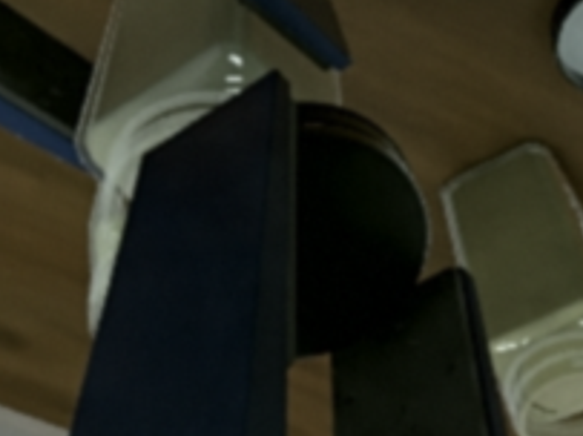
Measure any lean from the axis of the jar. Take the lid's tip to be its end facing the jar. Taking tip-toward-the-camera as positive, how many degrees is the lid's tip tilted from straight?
-6 degrees
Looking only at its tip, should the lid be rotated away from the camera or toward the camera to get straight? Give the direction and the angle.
Toward the camera, 6°
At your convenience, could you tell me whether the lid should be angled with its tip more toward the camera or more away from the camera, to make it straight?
Toward
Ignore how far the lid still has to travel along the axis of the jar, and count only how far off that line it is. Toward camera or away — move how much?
6.9 mm away from the camera.
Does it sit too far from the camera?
No.
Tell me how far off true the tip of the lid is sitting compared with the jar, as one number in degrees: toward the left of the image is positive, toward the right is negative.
10°
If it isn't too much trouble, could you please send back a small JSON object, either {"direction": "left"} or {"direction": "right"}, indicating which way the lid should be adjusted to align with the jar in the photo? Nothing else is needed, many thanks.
{"direction": "left"}
